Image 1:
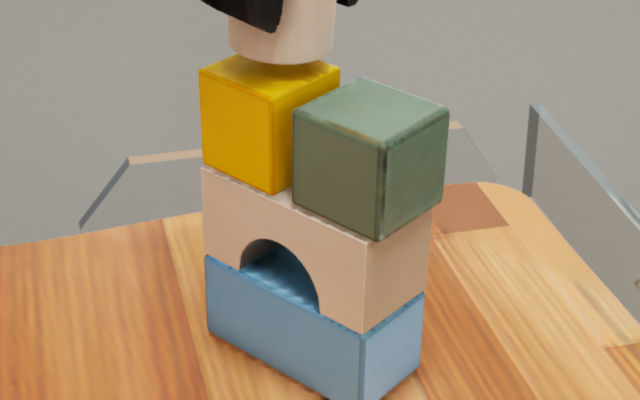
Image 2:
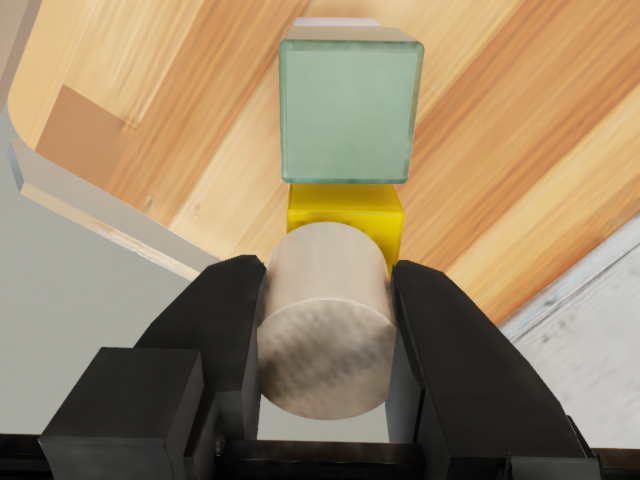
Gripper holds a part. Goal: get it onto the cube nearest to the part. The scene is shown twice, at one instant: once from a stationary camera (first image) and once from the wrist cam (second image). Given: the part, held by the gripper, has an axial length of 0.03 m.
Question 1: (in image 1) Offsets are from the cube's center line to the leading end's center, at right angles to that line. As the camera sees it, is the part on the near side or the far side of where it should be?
the far side
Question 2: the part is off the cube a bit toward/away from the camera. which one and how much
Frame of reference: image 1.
away, 3 mm
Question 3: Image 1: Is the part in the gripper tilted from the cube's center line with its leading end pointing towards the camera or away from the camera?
Away
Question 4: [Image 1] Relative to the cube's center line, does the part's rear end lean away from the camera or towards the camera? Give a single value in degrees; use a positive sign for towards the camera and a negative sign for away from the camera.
2
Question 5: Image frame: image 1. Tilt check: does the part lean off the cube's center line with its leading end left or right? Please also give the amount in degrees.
Left, 3°
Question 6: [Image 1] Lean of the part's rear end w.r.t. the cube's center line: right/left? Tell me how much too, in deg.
Right, 3°
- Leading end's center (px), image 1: (279, 43)
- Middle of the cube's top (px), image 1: (269, 67)
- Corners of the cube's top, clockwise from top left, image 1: (196, 67), (268, 39), (342, 66), (271, 97)
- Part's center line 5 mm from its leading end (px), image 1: (281, 26)
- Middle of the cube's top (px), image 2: (342, 262)
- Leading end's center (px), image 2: (326, 275)
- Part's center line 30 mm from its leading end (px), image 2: (326, 365)
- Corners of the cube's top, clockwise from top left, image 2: (285, 210), (406, 213), (392, 308), (285, 305)
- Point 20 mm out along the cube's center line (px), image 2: (347, 315)
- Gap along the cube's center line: 6 mm
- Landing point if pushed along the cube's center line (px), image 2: (325, 262)
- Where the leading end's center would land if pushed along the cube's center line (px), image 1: (279, 62)
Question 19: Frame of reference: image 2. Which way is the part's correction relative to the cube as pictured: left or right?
Right
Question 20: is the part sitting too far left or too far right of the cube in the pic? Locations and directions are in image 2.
too far left
